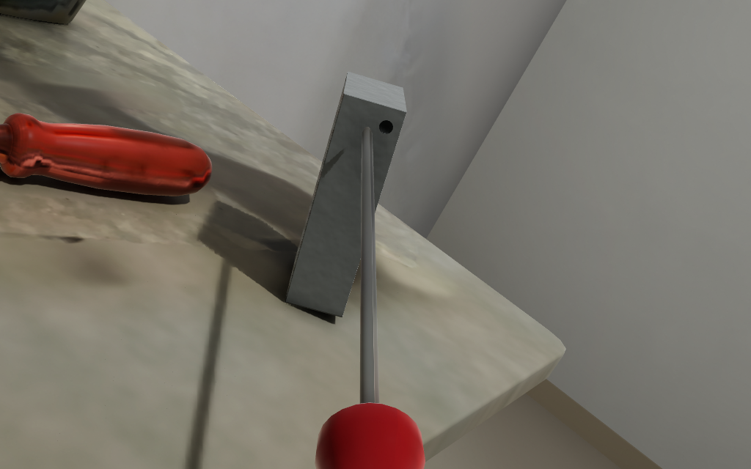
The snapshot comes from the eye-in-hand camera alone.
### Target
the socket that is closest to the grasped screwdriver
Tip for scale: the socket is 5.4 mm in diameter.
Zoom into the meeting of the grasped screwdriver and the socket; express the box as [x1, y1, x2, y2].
[310, 70, 410, 170]
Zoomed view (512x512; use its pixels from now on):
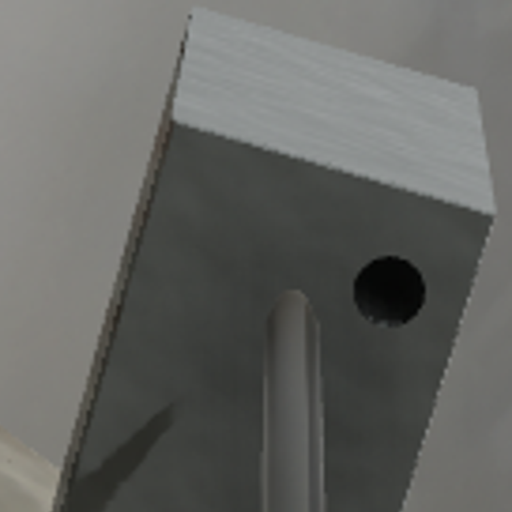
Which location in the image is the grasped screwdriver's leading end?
(291, 295)
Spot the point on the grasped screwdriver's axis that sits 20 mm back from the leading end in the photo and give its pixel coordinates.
(292, 402)
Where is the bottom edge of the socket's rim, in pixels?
(389, 327)
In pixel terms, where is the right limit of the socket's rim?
(425, 291)
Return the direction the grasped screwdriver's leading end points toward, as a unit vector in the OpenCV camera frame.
[-0.01, -0.49, 0.87]
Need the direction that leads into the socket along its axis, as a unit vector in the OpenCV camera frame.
[0.00, -0.36, 0.93]
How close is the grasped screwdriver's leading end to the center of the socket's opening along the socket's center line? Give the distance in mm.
Can't tell exactly from nearly end-on: probably 0 to 22 mm. A look from the side would settle it.
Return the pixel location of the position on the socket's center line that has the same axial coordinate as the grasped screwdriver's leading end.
(389, 301)
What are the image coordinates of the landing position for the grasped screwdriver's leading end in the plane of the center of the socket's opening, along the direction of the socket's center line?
(291, 285)
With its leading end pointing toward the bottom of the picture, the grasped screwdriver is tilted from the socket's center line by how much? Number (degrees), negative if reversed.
-8
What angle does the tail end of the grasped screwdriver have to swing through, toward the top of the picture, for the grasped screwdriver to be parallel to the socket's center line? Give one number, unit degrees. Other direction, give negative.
8
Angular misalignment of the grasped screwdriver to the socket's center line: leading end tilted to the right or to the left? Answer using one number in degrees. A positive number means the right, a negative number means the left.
-1
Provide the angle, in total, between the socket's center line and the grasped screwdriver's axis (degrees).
8
